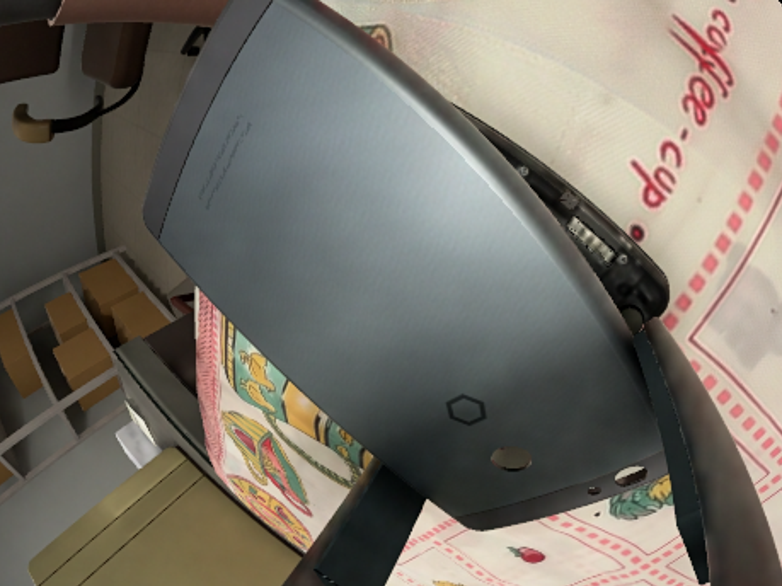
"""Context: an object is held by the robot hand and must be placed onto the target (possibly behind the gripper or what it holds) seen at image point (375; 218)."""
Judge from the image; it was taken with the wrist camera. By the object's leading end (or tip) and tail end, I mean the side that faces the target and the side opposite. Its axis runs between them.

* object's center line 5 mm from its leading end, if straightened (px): (394, 333)
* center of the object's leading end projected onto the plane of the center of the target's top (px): (441, 287)
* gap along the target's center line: 23 mm
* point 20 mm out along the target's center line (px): (332, 234)
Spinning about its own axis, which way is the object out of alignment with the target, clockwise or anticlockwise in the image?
It's out clockwise.
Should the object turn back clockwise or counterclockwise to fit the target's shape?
counterclockwise
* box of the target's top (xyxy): [203, 22, 682, 448]
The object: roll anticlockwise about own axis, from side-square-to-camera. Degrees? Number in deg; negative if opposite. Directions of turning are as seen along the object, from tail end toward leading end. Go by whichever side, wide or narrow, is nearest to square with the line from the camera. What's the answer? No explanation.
-19
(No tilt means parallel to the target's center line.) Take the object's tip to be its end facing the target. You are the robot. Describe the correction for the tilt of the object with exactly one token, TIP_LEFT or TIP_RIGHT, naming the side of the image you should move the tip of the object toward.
TIP_RIGHT
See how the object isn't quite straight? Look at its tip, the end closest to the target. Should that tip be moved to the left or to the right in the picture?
Right
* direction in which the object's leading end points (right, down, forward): [0.34, -0.52, 0.78]
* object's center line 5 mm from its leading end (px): (397, 335)
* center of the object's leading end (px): (404, 323)
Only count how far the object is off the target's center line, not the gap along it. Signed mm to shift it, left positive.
20 mm
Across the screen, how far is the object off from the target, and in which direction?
20 mm to the right
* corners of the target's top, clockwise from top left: (253, 22), (682, 299), (500, 448), (203, 197)
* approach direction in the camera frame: [0.48, -0.43, 0.77]
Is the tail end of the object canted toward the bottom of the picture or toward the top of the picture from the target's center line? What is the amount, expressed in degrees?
down, 4 deg
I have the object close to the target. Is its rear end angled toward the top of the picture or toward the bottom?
Bottom
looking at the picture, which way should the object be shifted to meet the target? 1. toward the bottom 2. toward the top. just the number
2
